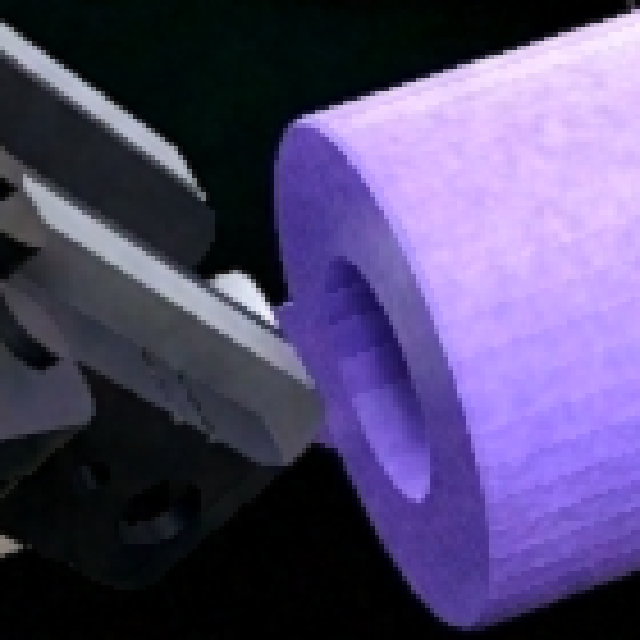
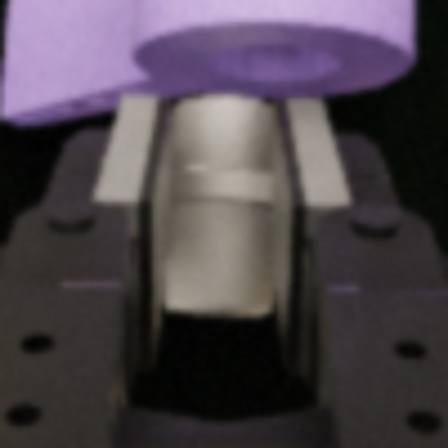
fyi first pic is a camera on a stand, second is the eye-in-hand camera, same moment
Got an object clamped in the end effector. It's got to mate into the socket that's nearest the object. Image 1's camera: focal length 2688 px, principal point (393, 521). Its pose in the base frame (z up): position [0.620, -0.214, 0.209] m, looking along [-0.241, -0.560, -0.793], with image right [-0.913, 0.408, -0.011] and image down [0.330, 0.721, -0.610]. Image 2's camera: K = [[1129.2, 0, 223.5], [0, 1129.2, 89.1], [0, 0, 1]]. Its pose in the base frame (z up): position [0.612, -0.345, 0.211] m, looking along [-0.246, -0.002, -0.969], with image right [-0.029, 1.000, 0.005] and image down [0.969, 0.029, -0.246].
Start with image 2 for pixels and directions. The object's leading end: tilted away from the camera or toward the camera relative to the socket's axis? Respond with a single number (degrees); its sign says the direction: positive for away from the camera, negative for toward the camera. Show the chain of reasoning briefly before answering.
If it were straight, the object would be seen about 77° from end-on
It's seen about 76° from end-on
Its rear end leans 77 - 76 = 1° toward the camera, so its leading end points away from the camera
Answer: 1
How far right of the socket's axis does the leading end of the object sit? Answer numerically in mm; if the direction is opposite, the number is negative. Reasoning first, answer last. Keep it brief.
Leading end at (224, 106), socket at (271, 64)
Gap along the axis ≈ 6.2 mm
Pushed straight in, it lands at (226, 66)
Its miss has a component of 45.4 px left
Scale that way ≈ 6.74 px/mm
Offset = 45.4 / 6.74 = 6.7 mm
Answer: -6.7
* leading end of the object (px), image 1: (270, 361)
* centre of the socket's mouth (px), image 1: (376, 379)
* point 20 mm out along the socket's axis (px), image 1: (134, 463)
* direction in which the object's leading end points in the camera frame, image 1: [0.91, -0.32, 0.25]
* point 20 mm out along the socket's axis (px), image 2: (269, 199)
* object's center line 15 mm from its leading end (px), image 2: (221, 207)
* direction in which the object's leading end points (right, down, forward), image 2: [0.03, -0.96, 0.26]
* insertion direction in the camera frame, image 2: [0.03, -0.97, 0.25]
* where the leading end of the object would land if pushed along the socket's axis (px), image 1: (343, 336)
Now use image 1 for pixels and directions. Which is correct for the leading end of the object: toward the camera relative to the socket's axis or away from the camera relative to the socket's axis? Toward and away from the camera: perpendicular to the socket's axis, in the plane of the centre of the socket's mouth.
away
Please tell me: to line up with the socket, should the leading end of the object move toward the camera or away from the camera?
toward
